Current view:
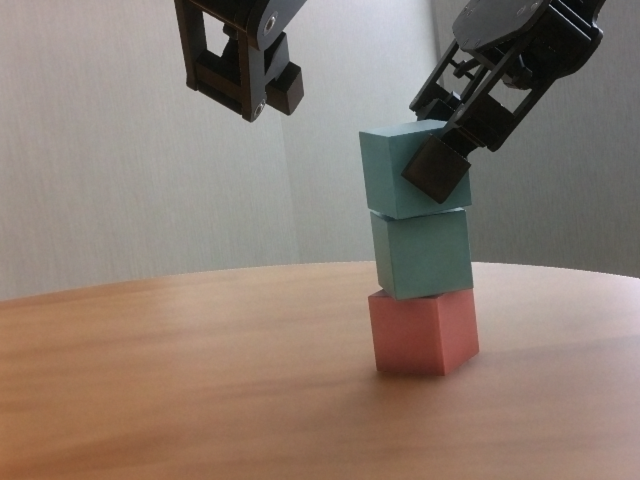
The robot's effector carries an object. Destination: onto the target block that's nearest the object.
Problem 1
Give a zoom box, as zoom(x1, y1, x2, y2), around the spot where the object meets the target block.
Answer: zoom(310, 100, 500, 290)
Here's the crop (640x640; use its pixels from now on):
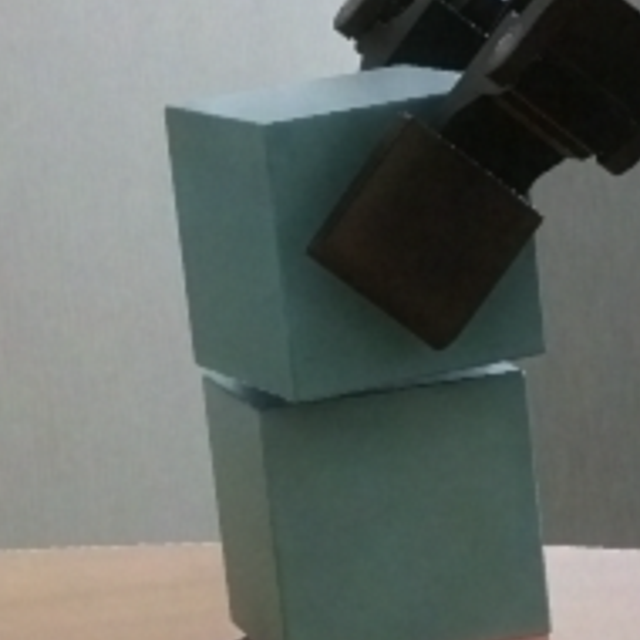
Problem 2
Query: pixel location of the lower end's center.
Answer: [367, 360]
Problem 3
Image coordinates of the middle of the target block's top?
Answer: [358, 371]
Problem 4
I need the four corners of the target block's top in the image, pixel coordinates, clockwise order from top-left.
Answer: [198, 373], [450, 334], [527, 368], [258, 410]
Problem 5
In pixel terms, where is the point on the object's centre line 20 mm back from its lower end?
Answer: [347, 183]
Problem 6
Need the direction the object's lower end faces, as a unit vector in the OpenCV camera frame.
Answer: [0.13, 0.97, 0.21]
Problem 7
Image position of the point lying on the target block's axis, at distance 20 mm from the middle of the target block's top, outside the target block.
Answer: [337, 194]
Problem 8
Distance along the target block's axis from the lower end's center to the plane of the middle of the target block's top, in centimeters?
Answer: 0.17 cm
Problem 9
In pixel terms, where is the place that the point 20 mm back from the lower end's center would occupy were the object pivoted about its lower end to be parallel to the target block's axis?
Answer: [346, 182]
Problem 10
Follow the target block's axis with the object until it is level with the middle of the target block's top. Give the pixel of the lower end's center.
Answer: [368, 376]
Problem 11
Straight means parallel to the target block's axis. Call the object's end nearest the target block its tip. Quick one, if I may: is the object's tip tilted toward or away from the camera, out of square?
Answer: Away
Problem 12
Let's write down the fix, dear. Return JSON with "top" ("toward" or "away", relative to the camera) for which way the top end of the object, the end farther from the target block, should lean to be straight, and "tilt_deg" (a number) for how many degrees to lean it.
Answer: {"top": "away", "tilt_deg": 2}
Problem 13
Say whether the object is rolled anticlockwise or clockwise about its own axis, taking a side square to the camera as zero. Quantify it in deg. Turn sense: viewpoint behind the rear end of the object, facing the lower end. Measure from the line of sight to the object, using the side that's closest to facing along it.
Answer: 23° anticlockwise
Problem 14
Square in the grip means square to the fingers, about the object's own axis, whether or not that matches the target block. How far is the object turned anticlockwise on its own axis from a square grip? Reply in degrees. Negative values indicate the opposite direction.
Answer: +10
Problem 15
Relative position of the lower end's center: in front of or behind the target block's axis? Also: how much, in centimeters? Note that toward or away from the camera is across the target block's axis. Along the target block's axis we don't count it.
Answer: Hard to tell from this view: somewhere between 1.10 cm in front and 0.10 cm in front. I'd look again from closer, or from another side.
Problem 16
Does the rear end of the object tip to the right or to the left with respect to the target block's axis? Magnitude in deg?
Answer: 0°
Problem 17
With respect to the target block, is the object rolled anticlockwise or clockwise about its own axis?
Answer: Anticlockwise
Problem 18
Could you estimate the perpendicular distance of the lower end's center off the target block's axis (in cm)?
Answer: 0.43
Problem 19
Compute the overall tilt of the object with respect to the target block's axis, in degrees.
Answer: 2
